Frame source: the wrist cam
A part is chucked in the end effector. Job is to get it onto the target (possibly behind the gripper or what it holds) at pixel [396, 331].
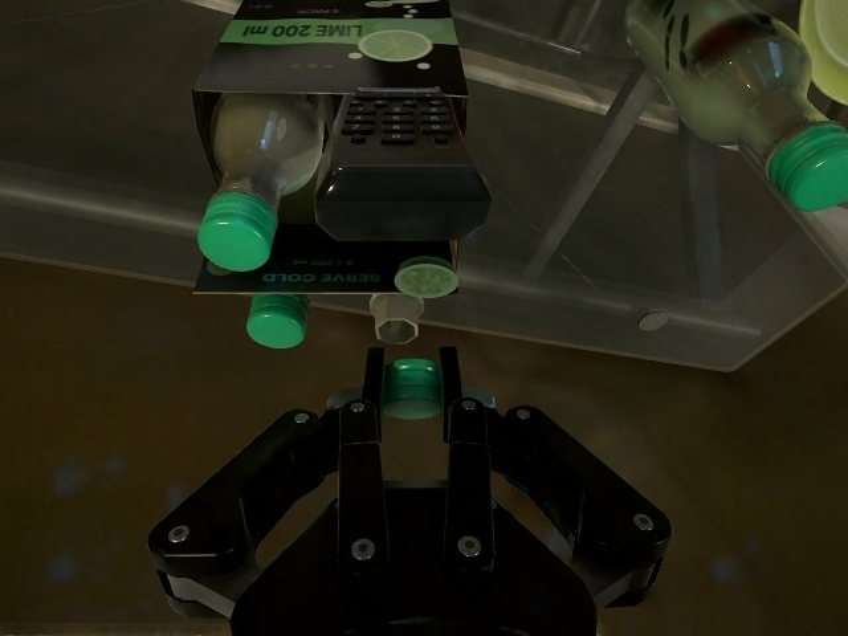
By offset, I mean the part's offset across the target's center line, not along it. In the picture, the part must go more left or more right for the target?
More left
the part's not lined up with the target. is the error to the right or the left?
to the right
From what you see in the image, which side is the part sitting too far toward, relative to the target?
The right
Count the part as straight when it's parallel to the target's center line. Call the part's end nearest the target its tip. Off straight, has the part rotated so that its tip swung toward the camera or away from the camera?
Toward the camera
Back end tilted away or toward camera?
away
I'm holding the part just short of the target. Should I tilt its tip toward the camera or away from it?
Away from the camera.
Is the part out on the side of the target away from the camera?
No
